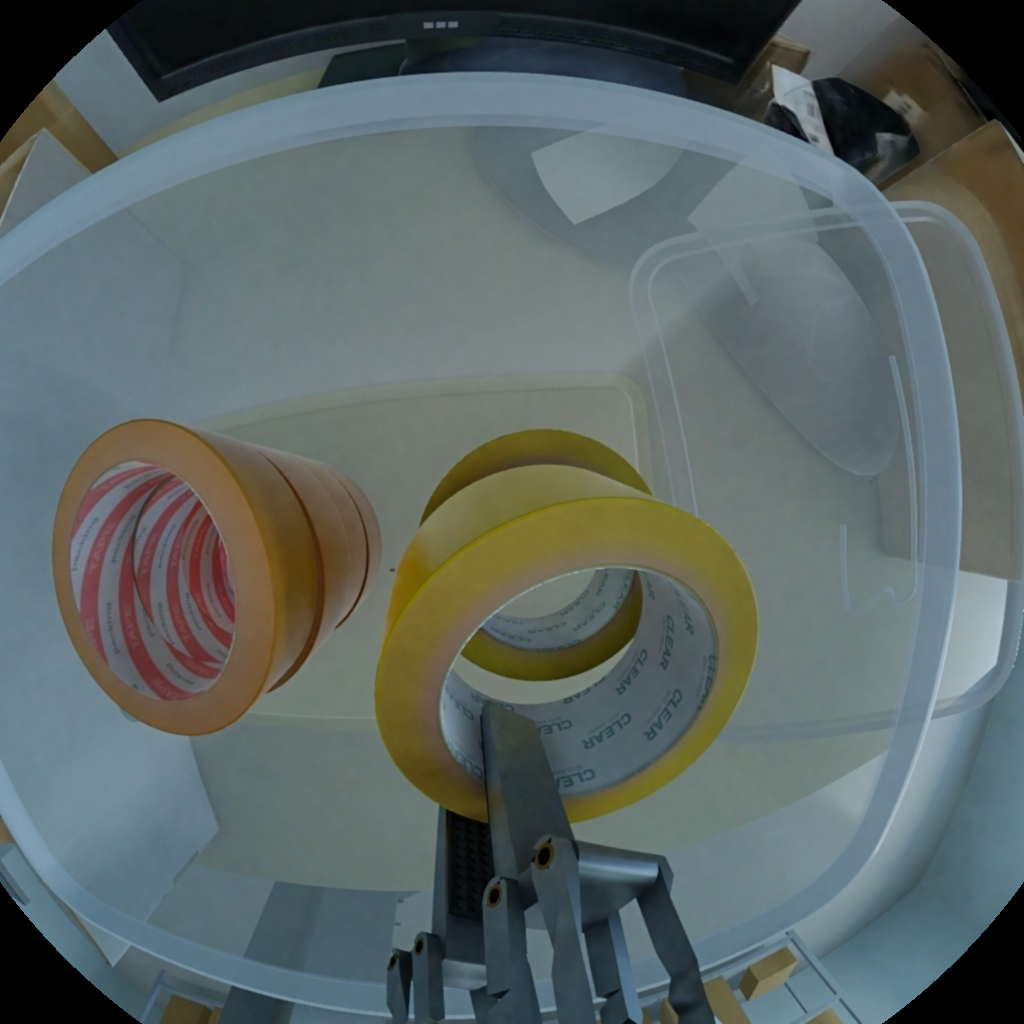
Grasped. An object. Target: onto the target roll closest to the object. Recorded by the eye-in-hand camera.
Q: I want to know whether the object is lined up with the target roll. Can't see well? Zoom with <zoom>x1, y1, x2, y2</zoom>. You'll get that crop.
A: <zoom>250, 260, 810, 820</zoom>
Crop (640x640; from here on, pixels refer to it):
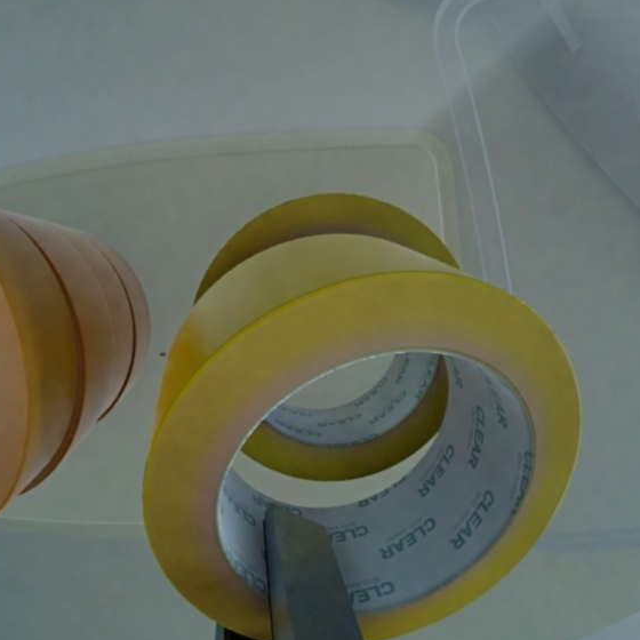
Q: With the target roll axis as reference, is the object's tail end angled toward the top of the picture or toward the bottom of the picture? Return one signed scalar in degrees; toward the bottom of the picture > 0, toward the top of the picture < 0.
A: 11
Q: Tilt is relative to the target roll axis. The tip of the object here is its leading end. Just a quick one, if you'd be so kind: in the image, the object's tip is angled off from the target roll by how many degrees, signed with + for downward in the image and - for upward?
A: -11°
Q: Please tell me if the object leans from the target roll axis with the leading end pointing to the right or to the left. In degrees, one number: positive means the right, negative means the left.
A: -4
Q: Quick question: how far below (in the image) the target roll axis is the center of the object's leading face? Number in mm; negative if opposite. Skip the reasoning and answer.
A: 18
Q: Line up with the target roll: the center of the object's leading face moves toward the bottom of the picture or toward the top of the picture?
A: up
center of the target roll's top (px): (339, 343)
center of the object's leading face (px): (333, 403)
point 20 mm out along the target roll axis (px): (350, 351)
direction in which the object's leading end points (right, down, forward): [-0.17, -0.23, 0.96]
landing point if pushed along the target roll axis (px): (324, 389)
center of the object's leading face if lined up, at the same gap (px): (350, 351)
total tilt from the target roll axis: 12°
